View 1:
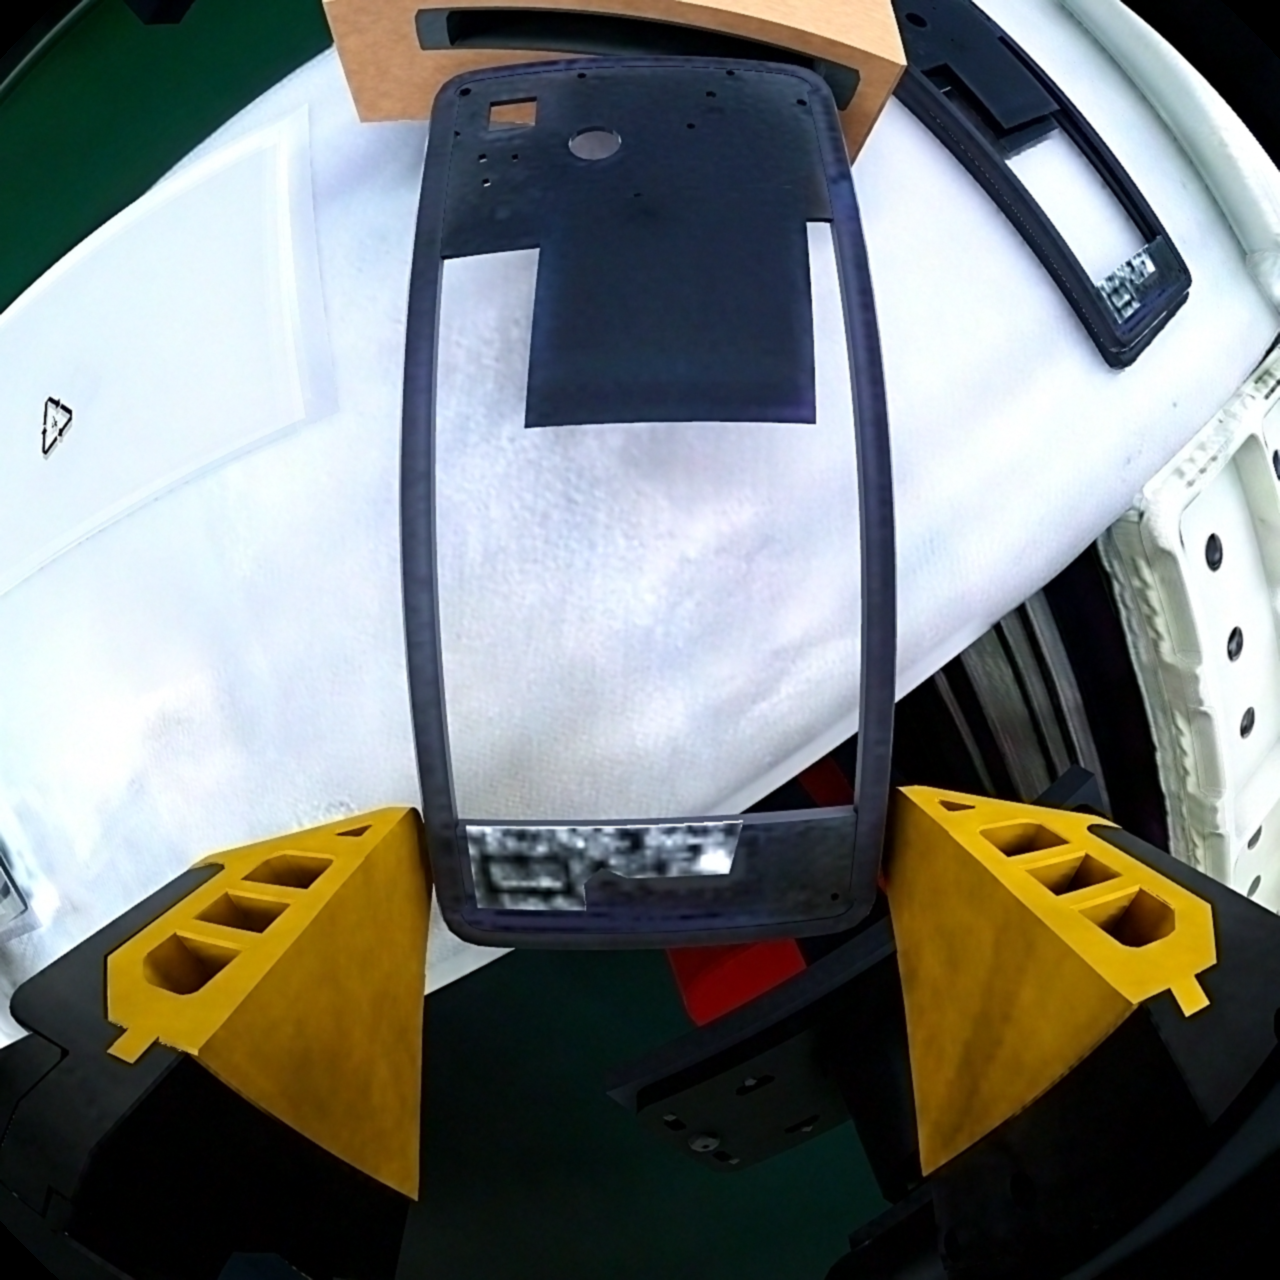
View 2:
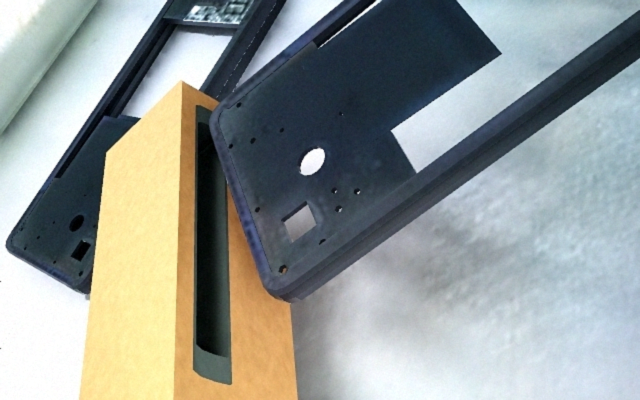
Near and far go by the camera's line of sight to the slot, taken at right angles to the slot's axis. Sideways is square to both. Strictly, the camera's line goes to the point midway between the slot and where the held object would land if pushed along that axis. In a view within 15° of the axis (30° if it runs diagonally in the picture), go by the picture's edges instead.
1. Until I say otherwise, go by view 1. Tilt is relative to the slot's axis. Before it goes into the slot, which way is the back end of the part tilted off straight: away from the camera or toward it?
The back end is tilted 7.4° away from the camera.

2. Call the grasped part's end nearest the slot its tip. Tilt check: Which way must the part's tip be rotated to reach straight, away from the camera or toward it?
The tip must be rotated 7.4° away from the camera.

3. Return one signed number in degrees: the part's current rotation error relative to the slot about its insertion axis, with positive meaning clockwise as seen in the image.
-4.1

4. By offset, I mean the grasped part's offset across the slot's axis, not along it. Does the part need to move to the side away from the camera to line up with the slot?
No

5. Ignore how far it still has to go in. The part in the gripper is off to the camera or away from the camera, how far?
Away from the camera, 0.7 mm.

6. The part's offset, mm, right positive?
2.7 mm

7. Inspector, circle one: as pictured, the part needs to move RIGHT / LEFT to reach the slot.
Left

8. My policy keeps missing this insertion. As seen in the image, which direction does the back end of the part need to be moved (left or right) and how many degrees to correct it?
Left, 15.8 degrees

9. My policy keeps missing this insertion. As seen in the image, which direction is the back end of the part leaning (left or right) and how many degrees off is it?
Right, 15.8 degrees

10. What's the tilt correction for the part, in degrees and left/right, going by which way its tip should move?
15.8° right
